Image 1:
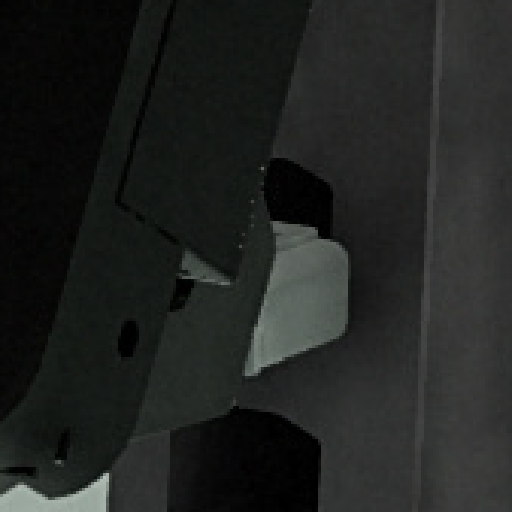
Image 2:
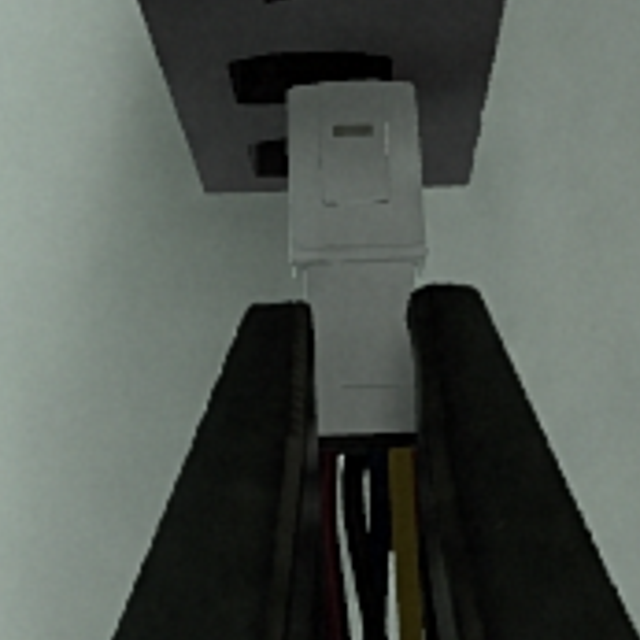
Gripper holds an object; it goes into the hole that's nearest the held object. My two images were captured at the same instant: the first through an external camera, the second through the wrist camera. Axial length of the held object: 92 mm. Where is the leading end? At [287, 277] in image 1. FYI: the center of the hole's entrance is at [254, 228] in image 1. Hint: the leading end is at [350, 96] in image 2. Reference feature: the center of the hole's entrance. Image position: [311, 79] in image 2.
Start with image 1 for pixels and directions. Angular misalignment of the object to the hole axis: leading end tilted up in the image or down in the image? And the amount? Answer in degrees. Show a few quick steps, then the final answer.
Leading end at [287, 277]
10 mm back along its center line: [222, 301]
If it were straight, that would be at [221, 298]
The difference has a component of 2.8 px down in the image
At about 13.25 px/mm, that's 2.8 / 13.25 = 0.2 mm
Its back end leans asin(0.2 / 10) = 1° that way, so its leading end points up in the image
=> up, 1 degree

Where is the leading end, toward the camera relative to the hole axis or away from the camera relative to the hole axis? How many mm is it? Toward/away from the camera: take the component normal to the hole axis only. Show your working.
Image 1: leading end at [287, 277], hole at [254, 228]
Image 2: leading end at [350, 96], hole at [311, 79]
Let g be the gap along the axis, d the offset away from image 1's camera, and s the offset downward in image 1
s ≈ 4.4 mm
In image 1 it looks -1.3 mm out along the axis: 0.52 g + 0.85 d - 0.01 s = -1.3
In image 2 it looks 1.5 mm out along the axis: 0.93 g + 0.15 d + 0.33 s = 1.5
Solving: g = 0.3 mm, d = -1.7 mm
=> toward, 1.7 mm
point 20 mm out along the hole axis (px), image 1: [120, 269]
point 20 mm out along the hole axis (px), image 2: [316, 336]
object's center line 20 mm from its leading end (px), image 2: [363, 350]
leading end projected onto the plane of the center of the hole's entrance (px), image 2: [350, 92]
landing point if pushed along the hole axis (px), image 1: [289, 277]
